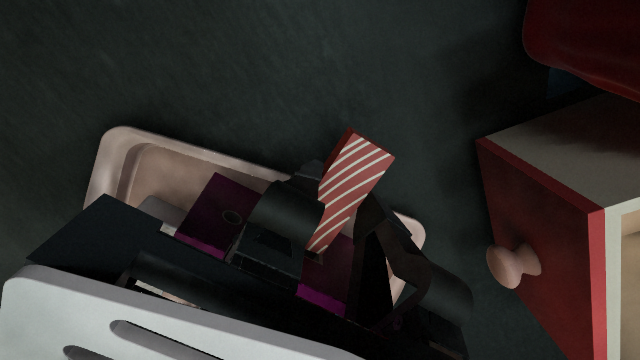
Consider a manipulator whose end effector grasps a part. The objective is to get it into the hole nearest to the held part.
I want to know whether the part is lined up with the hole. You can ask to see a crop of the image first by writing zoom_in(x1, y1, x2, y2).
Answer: zoom_in(210, 110, 410, 310)
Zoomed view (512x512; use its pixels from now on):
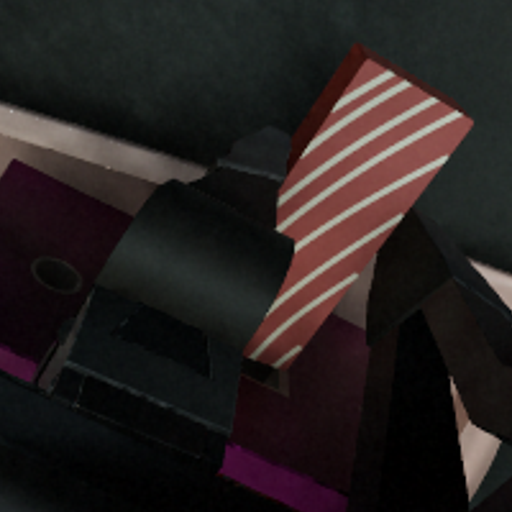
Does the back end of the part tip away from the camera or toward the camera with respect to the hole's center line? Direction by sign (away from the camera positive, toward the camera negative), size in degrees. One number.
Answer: 0
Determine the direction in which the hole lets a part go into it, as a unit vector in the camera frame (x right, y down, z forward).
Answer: [-0.51, 0.79, 0.35]
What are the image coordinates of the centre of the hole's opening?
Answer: (226, 352)
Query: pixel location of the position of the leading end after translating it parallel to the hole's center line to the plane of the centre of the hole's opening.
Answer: (225, 349)
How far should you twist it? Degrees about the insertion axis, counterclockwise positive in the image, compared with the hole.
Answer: -9
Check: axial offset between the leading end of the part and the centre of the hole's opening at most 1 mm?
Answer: No
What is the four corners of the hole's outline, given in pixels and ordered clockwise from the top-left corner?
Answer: (173, 314), (278, 363), (279, 390), (169, 340)
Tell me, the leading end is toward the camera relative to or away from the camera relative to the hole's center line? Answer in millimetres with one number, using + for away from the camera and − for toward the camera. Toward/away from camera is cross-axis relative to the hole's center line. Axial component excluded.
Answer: 0.8
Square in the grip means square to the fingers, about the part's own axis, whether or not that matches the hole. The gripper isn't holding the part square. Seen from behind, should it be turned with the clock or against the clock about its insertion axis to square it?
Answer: It should be turned with the clock.
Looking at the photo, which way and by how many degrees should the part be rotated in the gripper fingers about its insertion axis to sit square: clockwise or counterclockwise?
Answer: clockwise, 10°
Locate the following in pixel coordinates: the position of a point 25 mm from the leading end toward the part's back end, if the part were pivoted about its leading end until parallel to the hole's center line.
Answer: (288, 257)
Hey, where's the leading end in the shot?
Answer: (232, 340)
